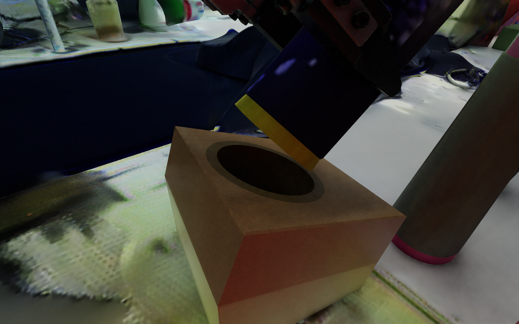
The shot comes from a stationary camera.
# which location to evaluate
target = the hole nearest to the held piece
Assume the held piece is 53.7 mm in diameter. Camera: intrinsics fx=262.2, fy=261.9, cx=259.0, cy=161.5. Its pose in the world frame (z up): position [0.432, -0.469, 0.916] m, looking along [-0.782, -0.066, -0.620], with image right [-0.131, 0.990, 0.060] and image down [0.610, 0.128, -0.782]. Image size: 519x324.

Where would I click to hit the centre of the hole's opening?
(266, 166)
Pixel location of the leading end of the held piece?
(273, 137)
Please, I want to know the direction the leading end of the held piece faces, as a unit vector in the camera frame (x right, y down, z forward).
[-0.66, 0.74, 0.16]
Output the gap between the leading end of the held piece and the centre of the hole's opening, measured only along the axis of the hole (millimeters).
15.2 mm
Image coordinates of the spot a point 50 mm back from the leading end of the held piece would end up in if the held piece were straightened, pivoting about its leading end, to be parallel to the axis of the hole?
(308, 40)
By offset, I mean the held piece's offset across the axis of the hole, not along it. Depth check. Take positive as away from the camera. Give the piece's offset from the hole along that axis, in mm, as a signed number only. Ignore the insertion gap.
+5.2
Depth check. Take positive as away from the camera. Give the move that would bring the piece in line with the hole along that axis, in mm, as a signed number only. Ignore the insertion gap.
-5.2
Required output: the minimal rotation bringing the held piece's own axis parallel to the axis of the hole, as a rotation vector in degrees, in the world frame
[22, 10, 5]
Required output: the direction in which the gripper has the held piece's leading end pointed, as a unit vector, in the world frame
[0.41, -0.57, -0.72]
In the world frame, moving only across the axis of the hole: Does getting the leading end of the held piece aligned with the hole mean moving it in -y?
No
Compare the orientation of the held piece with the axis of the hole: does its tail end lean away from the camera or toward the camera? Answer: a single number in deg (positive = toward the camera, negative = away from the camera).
-12
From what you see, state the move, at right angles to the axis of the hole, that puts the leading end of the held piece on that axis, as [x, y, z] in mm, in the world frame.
[5.1, 1.6, 1.3]
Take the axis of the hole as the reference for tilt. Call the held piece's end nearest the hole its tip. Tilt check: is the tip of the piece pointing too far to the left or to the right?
left
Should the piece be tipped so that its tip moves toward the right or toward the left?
Its tip should move toward the right.
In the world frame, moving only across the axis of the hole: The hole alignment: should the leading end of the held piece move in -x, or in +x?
+x
